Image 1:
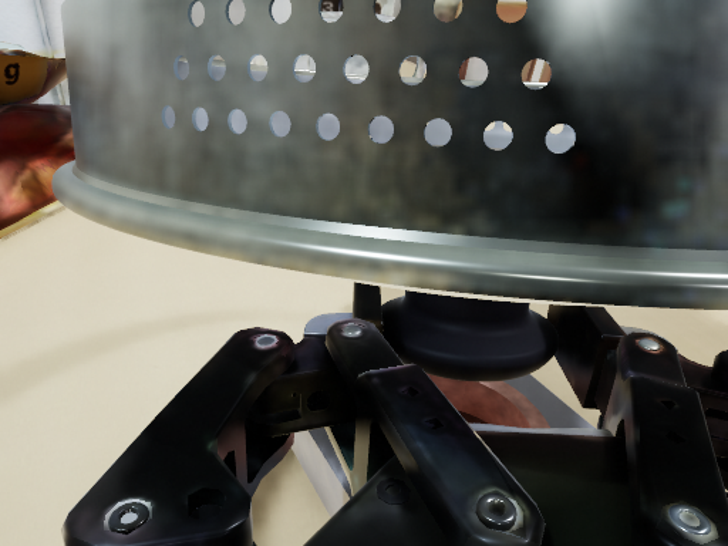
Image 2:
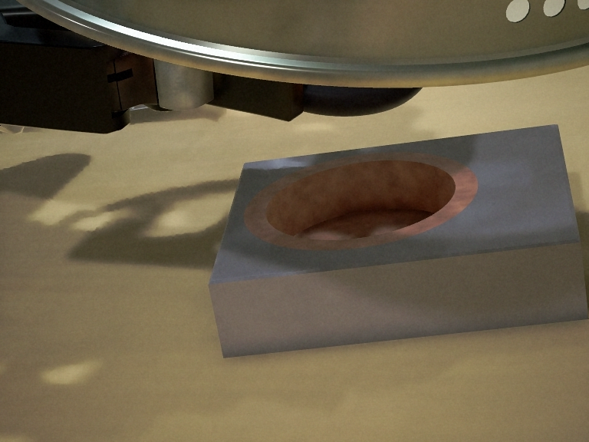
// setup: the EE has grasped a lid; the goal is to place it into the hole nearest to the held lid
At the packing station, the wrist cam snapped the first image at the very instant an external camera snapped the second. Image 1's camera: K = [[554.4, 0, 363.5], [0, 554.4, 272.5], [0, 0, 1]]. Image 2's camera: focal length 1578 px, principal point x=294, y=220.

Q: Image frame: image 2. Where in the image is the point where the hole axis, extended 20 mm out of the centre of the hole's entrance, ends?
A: x=350, y=136

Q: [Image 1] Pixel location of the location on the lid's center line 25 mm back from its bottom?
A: x=469, y=269

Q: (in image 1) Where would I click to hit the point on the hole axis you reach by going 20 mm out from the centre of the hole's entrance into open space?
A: x=456, y=385

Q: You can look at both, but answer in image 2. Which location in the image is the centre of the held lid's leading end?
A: x=336, y=83

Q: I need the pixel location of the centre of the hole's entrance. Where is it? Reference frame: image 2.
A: x=359, y=198

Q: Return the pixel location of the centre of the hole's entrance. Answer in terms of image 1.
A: x=448, y=430

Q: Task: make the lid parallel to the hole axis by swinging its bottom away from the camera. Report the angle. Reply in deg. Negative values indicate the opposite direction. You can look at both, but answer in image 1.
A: 14

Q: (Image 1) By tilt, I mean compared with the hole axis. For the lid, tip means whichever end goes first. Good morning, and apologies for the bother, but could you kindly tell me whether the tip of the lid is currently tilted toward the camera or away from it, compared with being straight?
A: Toward

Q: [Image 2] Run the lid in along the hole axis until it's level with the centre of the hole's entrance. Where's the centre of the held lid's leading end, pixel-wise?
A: x=355, y=196

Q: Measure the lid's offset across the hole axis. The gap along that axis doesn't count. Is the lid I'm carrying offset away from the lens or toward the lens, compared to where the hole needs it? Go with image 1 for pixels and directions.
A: It's offset toward the lens.

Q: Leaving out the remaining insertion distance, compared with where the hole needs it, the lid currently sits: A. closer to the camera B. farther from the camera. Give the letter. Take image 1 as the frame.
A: A

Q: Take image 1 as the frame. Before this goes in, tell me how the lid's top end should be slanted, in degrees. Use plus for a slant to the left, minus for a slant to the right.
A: -3°

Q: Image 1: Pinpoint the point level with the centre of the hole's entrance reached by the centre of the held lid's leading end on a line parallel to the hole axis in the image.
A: x=446, y=435

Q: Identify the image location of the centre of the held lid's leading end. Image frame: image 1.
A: x=461, y=349

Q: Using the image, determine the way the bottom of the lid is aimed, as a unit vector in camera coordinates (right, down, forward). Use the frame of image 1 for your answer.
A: [-0.04, 0.96, 0.28]

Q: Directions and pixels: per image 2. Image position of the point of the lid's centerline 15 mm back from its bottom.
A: x=339, y=36

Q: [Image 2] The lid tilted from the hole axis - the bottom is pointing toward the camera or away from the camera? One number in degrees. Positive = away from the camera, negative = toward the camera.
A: 8
